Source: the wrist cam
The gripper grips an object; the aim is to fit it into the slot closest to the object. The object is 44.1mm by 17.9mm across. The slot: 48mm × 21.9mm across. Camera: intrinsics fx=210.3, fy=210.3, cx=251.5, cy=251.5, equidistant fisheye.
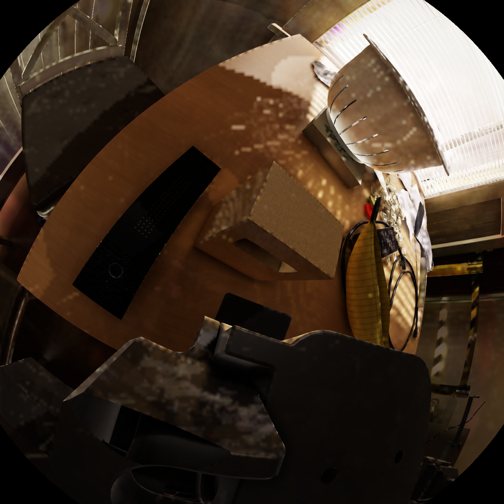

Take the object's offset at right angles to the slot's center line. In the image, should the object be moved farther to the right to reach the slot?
No
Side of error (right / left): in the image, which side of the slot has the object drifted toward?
Right
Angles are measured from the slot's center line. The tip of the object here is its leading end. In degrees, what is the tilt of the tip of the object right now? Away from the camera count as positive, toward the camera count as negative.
-2.7°
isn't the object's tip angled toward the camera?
yes
